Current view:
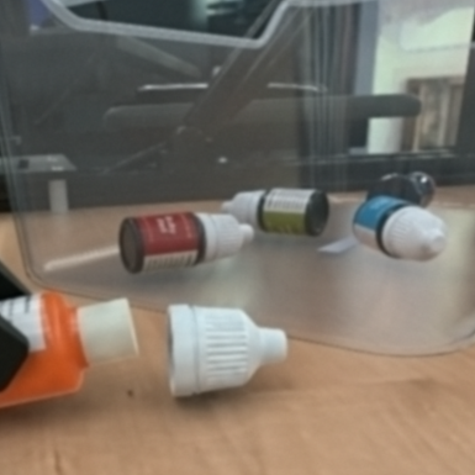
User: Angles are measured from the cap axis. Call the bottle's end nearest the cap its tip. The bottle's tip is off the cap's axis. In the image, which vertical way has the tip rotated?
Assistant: Up

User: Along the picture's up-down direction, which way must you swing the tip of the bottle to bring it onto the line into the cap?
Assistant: Downward

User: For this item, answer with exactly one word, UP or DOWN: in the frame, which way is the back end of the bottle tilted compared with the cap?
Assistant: DOWN

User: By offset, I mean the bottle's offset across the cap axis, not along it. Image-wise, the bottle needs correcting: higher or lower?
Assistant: Lower

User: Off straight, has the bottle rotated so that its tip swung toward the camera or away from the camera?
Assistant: Toward the camera

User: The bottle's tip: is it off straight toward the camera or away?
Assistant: Toward, by 4°.

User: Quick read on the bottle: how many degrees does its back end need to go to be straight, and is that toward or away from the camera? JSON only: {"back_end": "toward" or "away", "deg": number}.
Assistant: {"back_end": "toward", "deg": 4}
